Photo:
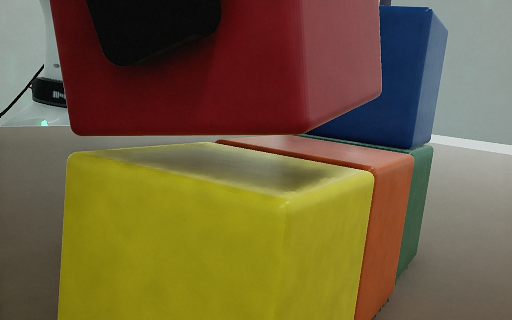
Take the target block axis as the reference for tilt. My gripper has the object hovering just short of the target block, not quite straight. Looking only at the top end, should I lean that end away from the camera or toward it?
Away from the camera.
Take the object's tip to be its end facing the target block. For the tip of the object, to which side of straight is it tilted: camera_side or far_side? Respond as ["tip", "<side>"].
["tip", "far_side"]
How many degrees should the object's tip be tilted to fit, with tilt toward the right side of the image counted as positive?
-12°
